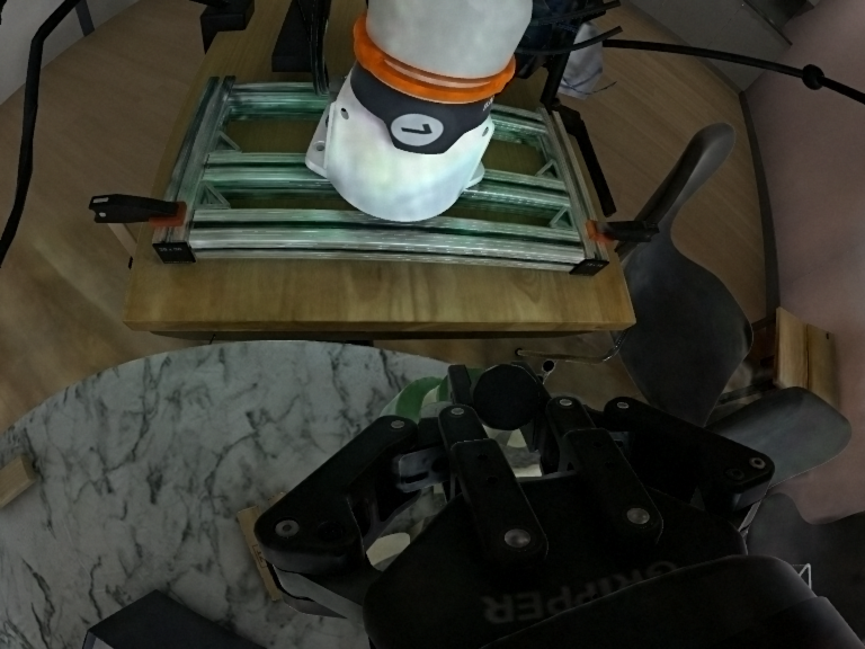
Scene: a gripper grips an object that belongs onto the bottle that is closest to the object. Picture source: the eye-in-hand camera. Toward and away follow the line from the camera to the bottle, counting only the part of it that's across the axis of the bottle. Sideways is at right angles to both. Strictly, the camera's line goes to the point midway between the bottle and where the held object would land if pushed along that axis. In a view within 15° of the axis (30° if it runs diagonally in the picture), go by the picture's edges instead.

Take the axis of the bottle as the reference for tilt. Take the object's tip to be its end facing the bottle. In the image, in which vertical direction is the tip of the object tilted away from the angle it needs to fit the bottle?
Up
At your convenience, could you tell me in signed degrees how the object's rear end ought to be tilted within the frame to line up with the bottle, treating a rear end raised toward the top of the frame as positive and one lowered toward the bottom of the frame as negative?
+4°
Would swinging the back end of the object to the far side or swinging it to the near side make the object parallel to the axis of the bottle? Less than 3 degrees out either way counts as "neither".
Far side
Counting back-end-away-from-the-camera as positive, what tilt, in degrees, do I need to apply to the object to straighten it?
17 degrees
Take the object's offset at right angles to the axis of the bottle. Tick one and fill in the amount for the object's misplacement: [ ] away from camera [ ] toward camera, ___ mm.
Toward camera, 9 mm
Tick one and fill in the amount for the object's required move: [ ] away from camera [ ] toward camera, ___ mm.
Away from camera, 9 mm
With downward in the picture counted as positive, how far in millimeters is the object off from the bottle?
+6 mm
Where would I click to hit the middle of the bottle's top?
(478, 389)
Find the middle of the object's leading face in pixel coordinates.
(498, 397)
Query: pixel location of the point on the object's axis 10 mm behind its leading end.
(504, 398)
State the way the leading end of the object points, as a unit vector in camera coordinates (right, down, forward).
[-0.02, 0.16, 0.99]
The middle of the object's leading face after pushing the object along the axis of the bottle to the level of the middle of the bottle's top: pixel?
(468, 410)
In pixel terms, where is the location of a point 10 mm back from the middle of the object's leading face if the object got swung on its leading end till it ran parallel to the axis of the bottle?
(510, 392)
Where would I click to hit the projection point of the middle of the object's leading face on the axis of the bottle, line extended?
(510, 372)
